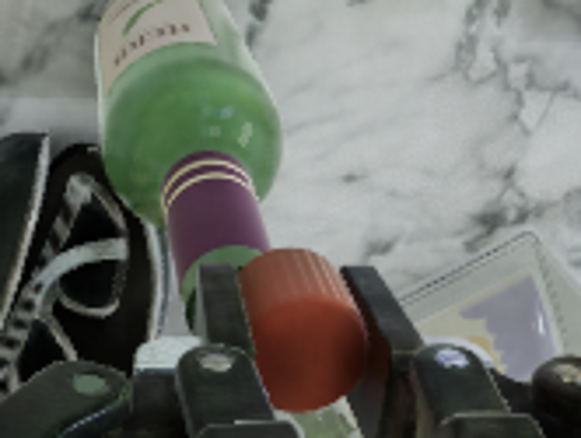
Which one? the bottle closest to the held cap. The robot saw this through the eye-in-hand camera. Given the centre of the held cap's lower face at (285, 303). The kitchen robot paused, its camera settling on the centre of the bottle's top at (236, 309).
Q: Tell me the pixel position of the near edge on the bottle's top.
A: (223, 269)

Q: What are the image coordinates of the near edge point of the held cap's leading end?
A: (270, 249)

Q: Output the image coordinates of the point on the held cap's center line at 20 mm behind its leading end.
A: (303, 354)

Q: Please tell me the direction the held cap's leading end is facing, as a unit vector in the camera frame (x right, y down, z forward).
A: [0.01, -0.33, 0.94]

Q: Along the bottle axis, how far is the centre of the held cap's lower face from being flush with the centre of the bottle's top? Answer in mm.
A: 3 mm

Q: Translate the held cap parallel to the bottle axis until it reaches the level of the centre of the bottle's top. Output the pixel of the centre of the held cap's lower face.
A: (282, 293)

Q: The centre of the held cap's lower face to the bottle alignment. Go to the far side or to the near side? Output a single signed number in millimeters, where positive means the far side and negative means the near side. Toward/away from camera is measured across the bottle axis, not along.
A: +1

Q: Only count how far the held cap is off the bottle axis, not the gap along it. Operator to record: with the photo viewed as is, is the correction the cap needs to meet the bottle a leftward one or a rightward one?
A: Leftward

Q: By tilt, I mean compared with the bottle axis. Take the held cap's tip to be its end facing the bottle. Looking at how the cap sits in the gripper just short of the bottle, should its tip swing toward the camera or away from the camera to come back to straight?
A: Its tip should swing 10° toward the camera.
